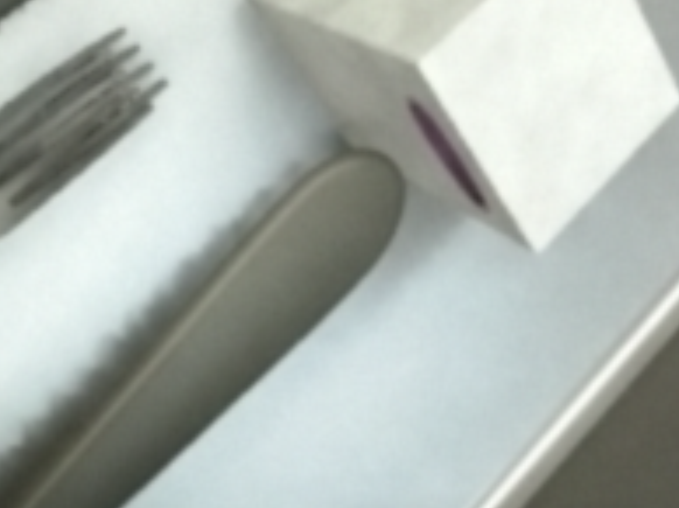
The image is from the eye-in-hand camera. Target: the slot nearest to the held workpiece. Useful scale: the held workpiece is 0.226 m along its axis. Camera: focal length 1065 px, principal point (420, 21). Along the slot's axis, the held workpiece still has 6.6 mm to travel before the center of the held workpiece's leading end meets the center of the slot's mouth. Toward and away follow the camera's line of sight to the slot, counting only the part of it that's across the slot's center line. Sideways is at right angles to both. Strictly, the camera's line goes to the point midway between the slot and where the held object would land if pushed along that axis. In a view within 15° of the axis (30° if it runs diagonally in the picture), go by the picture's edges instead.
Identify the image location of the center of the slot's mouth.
(447, 155)

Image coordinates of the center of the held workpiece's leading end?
(395, 163)

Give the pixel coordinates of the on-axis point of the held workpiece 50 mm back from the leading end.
(131, 426)

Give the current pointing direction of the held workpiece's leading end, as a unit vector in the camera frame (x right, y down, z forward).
[0.69, -0.65, 0.31]

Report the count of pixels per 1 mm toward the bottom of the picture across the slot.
6.8

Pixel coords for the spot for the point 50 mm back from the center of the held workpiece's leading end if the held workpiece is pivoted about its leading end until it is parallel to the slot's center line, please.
(126, 421)

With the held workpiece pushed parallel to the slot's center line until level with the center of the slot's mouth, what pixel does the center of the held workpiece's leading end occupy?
(427, 133)
